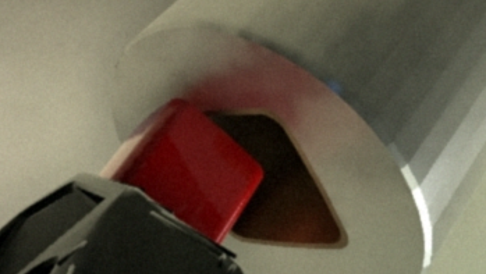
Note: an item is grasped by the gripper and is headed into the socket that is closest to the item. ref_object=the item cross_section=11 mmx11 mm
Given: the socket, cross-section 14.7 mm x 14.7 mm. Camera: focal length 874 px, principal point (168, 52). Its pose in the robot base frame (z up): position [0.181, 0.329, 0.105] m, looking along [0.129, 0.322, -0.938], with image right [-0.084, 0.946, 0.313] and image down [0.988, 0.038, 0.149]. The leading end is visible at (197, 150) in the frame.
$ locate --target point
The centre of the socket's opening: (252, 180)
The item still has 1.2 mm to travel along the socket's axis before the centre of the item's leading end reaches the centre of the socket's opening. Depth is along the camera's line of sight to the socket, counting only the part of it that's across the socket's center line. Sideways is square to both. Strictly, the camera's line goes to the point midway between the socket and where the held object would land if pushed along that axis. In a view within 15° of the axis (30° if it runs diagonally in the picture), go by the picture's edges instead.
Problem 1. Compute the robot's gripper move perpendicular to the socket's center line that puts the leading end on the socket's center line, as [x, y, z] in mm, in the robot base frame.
[2.9, 3.8, 2.8]
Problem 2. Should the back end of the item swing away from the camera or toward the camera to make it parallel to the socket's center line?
toward
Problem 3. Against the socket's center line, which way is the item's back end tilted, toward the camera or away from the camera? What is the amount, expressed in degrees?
2° away
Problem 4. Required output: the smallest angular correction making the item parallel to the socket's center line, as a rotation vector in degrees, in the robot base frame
[3, -1, -6]
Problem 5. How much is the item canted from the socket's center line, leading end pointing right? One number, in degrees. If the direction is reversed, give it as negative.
-6
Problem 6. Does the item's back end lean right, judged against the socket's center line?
yes
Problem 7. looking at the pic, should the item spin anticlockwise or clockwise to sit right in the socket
clockwise
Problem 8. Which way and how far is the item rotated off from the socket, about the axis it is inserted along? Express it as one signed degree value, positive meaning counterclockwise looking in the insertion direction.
+21°
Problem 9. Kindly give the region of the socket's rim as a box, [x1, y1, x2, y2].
[161, 110, 350, 246]
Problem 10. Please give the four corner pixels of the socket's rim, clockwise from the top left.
(161, 120), (275, 110), (350, 246), (232, 238)
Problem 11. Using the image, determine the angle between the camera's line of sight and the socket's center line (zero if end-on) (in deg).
56
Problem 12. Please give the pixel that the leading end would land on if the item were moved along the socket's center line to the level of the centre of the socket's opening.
(205, 142)
